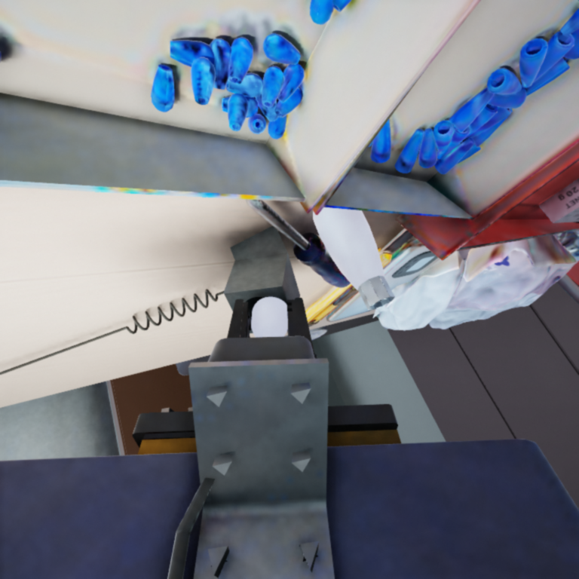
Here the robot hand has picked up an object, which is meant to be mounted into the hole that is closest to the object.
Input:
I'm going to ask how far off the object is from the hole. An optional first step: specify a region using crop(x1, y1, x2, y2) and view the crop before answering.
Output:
crop(220, 260, 330, 370)
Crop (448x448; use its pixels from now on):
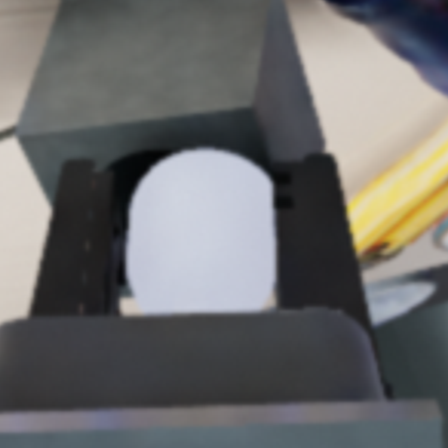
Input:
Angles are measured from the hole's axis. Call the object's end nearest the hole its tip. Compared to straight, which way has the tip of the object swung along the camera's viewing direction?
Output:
Away from the camera
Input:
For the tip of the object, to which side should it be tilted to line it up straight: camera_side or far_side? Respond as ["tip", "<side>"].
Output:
["tip", "camera_side"]
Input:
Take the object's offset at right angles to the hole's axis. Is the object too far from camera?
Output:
No
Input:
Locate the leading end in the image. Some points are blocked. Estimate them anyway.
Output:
(207, 209)
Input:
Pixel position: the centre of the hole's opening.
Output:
(169, 206)
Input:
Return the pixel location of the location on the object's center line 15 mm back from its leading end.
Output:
(199, 291)
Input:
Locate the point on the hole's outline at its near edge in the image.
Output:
(179, 151)
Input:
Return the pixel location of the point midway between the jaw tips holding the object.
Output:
(201, 210)
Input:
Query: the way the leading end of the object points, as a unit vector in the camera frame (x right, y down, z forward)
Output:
[0.01, -0.55, 0.84]
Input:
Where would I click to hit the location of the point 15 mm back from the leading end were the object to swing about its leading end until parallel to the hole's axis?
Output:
(190, 304)
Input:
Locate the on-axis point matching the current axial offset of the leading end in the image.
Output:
(166, 220)
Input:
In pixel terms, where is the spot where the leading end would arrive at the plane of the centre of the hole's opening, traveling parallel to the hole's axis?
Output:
(210, 195)
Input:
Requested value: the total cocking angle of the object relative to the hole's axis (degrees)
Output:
9°
